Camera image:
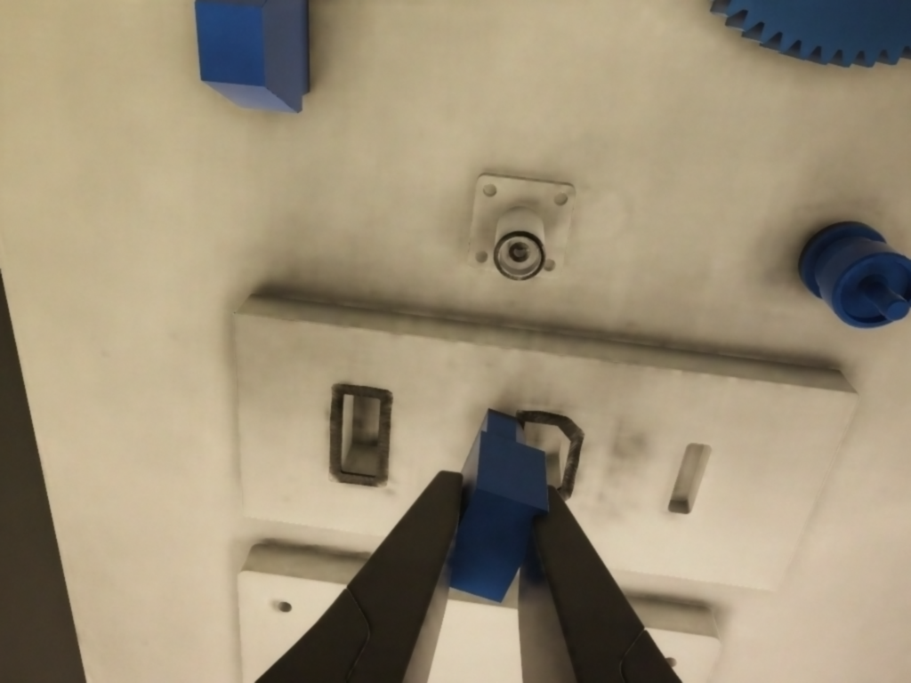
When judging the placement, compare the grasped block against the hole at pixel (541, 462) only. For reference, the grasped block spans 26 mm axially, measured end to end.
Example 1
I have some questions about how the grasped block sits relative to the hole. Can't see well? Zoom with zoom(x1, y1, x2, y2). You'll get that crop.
zoom(380, 310, 680, 610)
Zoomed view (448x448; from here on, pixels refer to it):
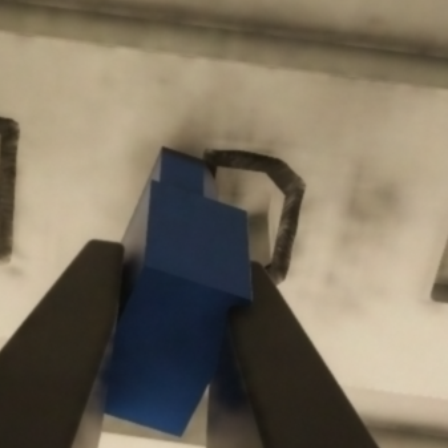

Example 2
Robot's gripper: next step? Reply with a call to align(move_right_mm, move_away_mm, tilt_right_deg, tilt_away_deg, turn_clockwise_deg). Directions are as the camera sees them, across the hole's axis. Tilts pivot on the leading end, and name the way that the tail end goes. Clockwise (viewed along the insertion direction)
align(9.2, 4.8, -1, 0, 0)

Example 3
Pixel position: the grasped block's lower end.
[170, 210]

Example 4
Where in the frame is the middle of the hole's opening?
[241, 226]

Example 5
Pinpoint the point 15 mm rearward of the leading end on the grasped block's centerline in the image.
[166, 285]

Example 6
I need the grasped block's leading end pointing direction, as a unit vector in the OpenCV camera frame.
[0.08, -0.45, 0.89]

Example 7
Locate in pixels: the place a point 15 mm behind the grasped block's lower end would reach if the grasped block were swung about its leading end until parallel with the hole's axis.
[165, 286]

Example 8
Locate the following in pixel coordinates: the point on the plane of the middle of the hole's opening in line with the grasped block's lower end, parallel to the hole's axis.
[171, 195]
